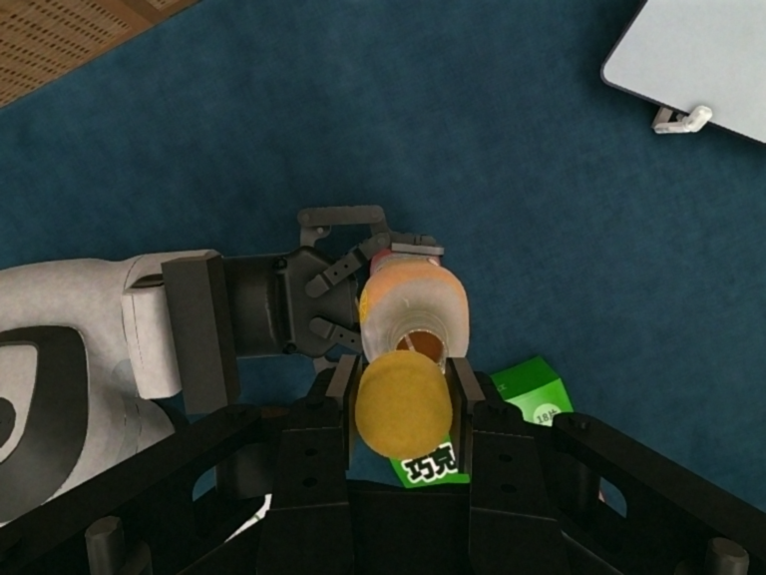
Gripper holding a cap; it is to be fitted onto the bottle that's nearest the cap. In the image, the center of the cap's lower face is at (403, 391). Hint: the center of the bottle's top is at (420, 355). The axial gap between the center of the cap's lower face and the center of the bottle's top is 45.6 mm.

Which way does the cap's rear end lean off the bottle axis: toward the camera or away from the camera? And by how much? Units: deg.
toward, 2°
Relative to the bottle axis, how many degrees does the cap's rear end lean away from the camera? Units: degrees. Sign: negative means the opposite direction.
-2
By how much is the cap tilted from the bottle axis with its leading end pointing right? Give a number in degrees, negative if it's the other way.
1
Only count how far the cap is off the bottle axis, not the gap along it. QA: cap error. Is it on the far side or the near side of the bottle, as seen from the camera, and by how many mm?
Near side, 4.9 mm
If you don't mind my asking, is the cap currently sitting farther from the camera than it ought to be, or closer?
closer
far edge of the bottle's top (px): (423, 382)
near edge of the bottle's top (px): (416, 327)
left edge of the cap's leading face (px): (359, 397)
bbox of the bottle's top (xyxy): [391, 327, 449, 382]
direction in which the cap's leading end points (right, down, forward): [0.04, -0.18, 0.98]
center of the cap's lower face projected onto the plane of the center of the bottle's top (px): (399, 347)
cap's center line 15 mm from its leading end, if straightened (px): (404, 412)
